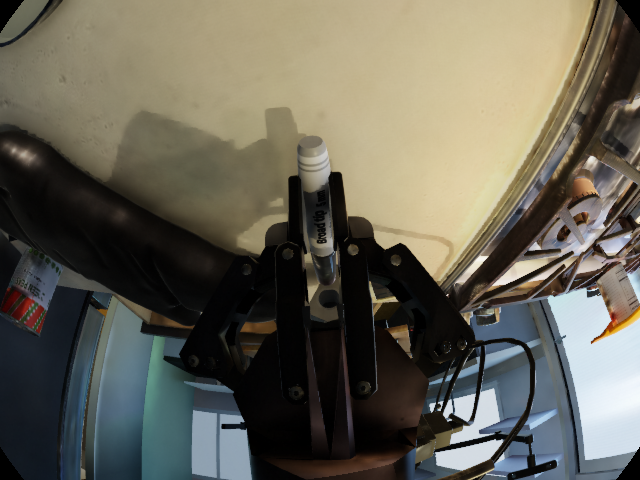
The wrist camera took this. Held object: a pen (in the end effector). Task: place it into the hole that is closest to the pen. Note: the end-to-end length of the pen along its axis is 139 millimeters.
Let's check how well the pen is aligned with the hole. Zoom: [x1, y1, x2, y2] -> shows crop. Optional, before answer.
[280, 220, 390, 330]
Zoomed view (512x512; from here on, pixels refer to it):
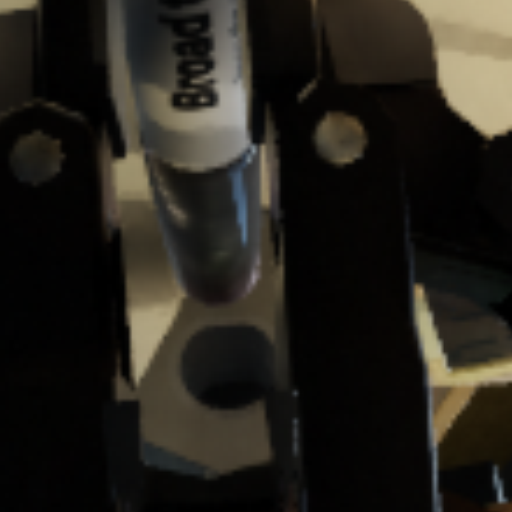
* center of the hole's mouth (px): [228, 364]
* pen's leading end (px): [216, 270]
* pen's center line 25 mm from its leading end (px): [209, 206]
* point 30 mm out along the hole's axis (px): [219, 295]
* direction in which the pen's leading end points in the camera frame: [0.07, 0.57, 0.82]
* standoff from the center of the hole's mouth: 25.6 mm
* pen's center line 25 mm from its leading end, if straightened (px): [207, 200]
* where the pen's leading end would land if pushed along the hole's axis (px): [224, 331]
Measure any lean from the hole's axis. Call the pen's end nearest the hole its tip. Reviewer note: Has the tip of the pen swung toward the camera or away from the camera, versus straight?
The tip has swung 3° away from the camera.
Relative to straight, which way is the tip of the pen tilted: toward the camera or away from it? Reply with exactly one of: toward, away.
away
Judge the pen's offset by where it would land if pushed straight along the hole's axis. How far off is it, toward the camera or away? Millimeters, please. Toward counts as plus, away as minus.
-7.8 mm
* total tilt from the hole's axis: 3 degrees
